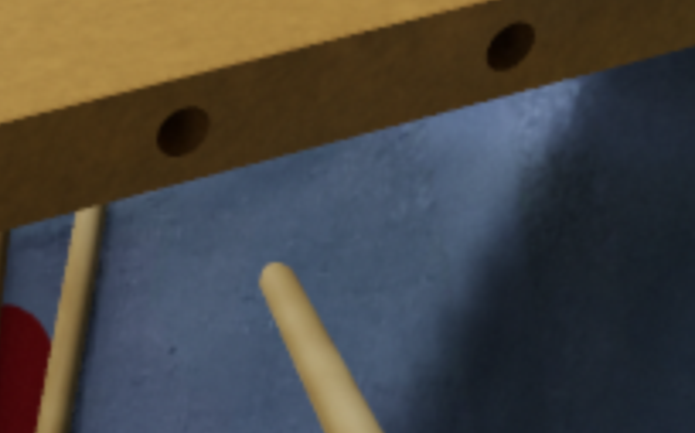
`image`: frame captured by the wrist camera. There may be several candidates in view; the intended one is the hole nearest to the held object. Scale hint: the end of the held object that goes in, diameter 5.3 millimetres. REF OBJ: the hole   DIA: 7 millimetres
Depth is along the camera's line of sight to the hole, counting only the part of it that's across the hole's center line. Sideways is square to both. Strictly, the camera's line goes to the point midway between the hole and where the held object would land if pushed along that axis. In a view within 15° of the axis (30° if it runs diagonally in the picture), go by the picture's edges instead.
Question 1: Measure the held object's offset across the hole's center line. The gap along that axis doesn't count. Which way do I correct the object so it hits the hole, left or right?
right
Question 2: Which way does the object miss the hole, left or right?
left
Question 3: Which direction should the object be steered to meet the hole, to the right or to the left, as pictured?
It should be steered to the right.
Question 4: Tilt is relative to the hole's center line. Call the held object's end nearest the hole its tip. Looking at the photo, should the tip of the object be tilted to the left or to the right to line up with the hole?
To the left.
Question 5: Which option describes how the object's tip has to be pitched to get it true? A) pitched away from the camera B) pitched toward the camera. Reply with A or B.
B
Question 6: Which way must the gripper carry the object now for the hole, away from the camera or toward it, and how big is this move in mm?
Away from the camera, 5.0 mm.
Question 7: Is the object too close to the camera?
Yes.
